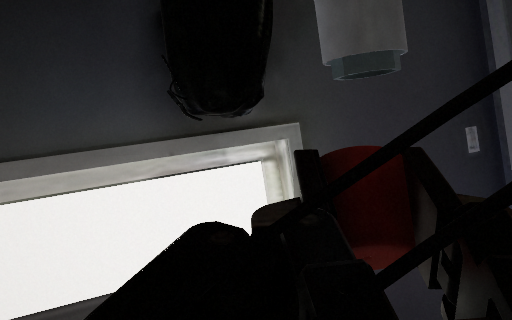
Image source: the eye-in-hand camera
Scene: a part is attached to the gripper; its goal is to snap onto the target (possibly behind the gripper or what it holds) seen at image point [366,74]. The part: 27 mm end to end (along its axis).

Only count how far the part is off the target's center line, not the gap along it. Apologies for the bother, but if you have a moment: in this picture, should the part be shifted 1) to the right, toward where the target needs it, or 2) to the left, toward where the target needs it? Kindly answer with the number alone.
1

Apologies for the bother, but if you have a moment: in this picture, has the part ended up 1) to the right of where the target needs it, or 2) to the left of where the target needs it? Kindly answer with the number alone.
2

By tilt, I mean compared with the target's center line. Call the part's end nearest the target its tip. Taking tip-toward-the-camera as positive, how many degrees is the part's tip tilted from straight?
-27.9 degrees

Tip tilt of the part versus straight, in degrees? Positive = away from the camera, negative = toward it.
+27.9°

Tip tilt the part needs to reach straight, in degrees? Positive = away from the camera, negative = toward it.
-27.9°
